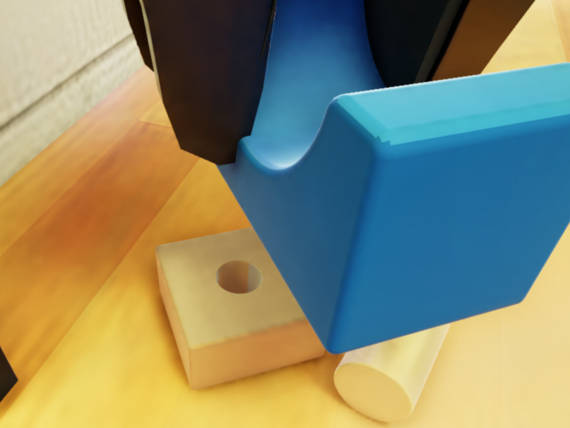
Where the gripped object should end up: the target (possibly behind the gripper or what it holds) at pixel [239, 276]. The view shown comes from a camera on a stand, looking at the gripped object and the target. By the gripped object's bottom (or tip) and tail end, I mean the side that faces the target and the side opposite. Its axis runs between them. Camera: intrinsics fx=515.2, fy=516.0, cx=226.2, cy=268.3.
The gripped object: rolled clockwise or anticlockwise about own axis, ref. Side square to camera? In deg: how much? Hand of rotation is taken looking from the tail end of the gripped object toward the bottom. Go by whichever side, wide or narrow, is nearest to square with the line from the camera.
Anticlockwise, 32°
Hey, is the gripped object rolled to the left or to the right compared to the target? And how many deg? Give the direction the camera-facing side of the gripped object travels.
0°
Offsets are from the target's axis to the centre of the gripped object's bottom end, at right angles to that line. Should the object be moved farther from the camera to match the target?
Yes
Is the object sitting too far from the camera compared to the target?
No
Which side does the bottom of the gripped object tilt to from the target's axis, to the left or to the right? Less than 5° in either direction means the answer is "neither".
neither
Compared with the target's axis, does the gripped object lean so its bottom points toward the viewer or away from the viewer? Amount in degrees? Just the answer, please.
Toward, 1°
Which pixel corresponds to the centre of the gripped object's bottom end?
[323, 199]
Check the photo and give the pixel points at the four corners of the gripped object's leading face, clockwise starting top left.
[190, 127], [321, 107], [524, 307], [328, 363]
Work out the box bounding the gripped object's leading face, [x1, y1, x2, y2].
[190, 107, 524, 363]
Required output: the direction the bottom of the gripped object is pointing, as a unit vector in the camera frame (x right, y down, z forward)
[-0.02, 0.73, 0.69]
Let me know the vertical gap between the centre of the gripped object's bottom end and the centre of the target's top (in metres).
0.0238 m
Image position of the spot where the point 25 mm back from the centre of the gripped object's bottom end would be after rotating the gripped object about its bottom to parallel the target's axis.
[350, 45]
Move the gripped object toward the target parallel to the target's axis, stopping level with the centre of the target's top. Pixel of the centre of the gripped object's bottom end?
[306, 297]
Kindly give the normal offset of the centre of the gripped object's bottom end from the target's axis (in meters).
0.0144 m
